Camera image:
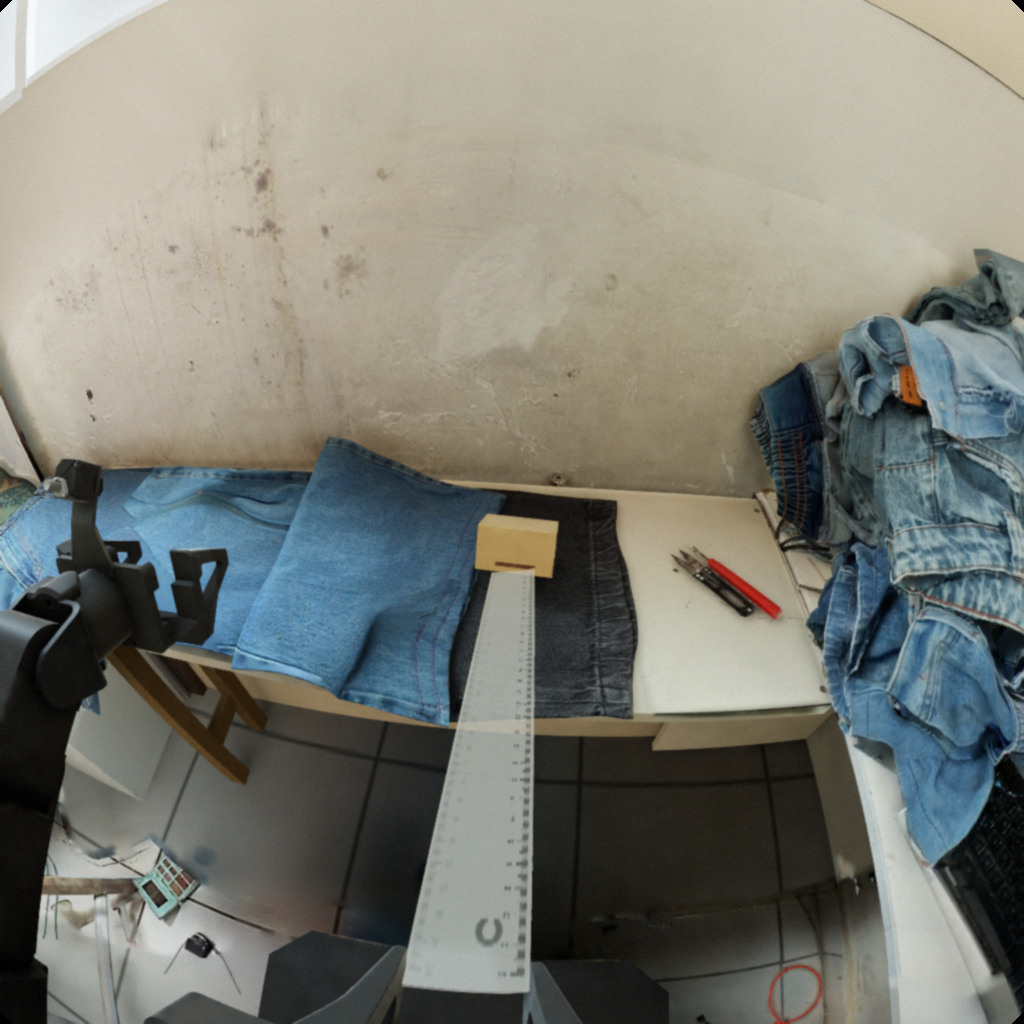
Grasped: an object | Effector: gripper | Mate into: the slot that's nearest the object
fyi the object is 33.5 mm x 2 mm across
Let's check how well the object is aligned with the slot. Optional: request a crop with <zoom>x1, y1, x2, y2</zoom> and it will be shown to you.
<zoom>460, 520, 580, 640</zoom>
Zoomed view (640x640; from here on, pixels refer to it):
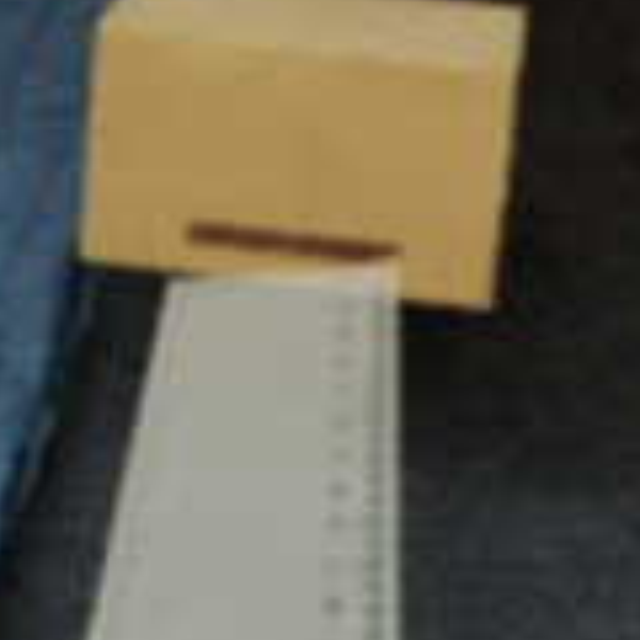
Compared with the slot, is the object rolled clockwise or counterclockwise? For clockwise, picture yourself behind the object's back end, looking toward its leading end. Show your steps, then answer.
Across its leading end, its midline runs from [170, 286] to [397, 271]
Matched to the slot, that would run from [170, 268] to [396, 289]
So it's rolled about 10° counterclockwise
So: Counterclockwise
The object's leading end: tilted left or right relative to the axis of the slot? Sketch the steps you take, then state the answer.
Leading end at [283, 279]
50 mm back along its center line: [267, 416]
If it were straight, that would be at [239, 396]
The difference has a component of 33.5 px right
At about 7.75 px/mm, that's 33.5 / 7.75 = 4.3 mm
Its back end leans asin(4.3 / 50) = 5° that way, so its leading end points left
So: Left
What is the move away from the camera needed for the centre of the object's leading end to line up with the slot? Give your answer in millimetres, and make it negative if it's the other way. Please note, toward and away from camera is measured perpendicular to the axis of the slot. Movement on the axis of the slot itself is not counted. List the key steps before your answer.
Leading end at [283, 279], slot at [292, 244]
Gap along the axis ≈ 35.4 mm
Pushed straight in, it lands at [308, 211]
Its miss has a component of 36.1 px closer to the camera
Scale that way ≈ 5.94 px/mm
Offset = 36.1 / 5.94 = 6.1 mm
So: 6.1
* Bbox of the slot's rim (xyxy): [184, 220, 402, 262]
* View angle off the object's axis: 21°
